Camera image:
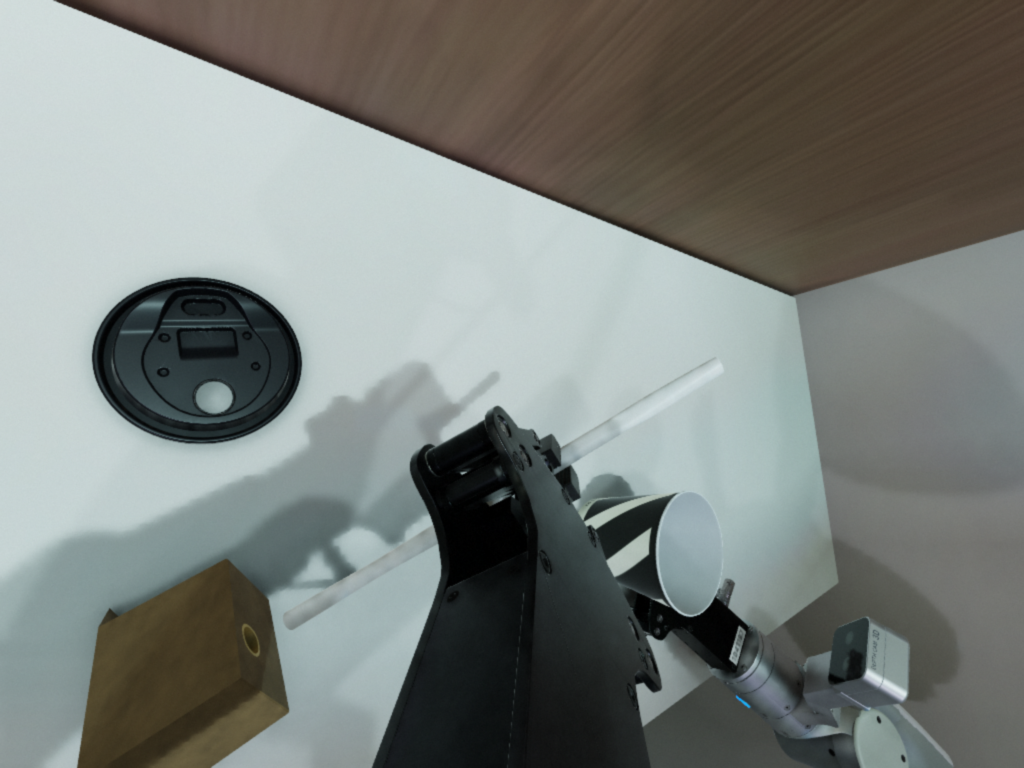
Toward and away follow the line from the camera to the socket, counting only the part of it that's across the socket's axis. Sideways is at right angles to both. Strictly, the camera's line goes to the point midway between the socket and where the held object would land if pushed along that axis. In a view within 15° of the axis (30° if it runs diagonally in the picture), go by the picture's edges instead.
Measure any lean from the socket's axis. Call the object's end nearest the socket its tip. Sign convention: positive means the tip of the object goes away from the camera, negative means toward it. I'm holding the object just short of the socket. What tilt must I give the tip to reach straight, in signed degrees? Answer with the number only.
-24
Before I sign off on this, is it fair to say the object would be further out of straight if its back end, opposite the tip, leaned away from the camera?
No
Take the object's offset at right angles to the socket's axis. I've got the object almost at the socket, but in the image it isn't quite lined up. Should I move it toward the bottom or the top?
top
